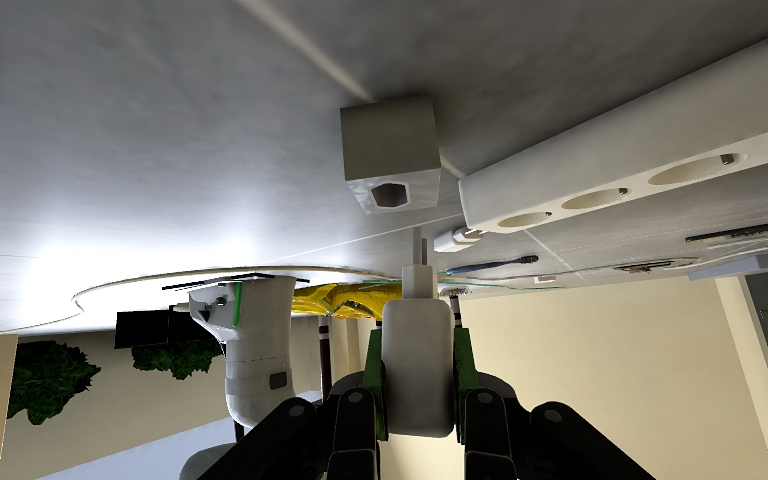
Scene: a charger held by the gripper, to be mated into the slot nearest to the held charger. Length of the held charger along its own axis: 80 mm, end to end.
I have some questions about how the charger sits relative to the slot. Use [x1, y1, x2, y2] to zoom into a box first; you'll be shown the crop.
[220, 50, 650, 480]
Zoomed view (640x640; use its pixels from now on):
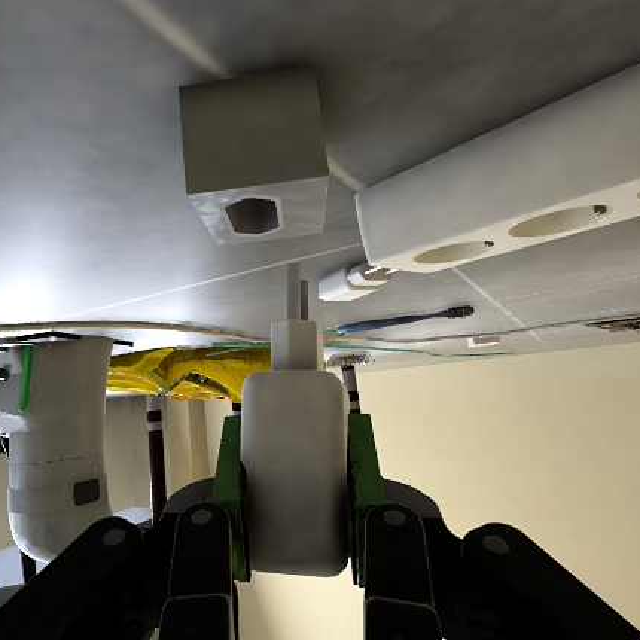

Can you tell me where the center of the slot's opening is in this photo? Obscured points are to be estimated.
(253, 218)

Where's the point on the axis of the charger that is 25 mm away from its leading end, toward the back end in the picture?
(298, 353)

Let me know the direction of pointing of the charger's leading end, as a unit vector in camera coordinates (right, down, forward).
[0.02, -0.96, 0.28]

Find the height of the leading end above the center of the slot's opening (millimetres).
20

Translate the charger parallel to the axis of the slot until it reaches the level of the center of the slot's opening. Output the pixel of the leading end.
(290, 213)

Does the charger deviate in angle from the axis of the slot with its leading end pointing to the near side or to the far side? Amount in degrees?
4° to the far side

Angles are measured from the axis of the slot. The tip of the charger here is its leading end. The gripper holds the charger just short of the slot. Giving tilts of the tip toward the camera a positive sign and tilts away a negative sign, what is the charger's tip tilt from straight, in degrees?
-4°

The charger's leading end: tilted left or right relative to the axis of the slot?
right

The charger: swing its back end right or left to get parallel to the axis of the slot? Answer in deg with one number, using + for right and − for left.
+6
